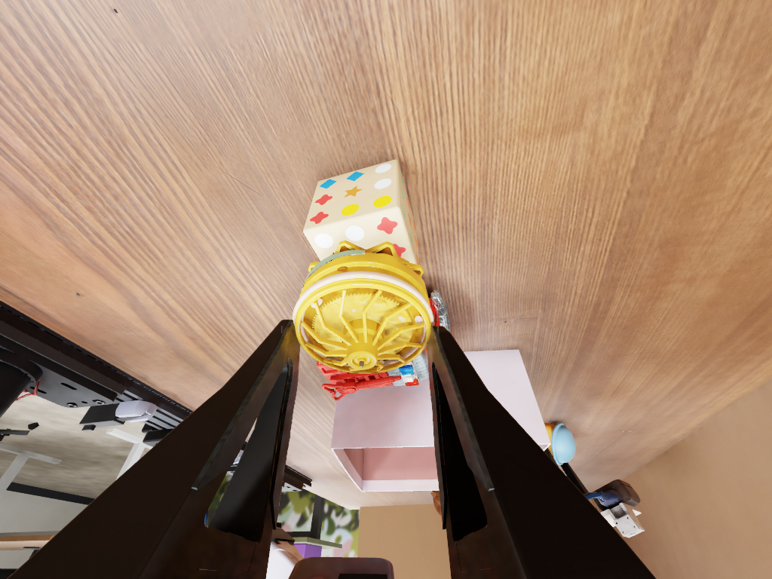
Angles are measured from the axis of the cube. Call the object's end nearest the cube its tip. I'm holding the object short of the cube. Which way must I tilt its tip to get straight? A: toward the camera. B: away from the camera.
A

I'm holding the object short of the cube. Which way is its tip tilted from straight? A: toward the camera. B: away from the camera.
B

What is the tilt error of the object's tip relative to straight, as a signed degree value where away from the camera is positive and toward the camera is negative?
+6°

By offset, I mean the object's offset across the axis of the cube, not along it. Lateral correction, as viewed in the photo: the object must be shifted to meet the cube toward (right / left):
Left

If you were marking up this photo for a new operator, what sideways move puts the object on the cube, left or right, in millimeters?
Left, 1.0 mm

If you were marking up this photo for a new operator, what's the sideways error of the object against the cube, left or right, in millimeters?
Right, 1.0 mm

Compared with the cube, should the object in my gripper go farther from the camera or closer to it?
It should go farther from the camera.

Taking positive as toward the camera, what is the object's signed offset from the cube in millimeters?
+13.9 mm
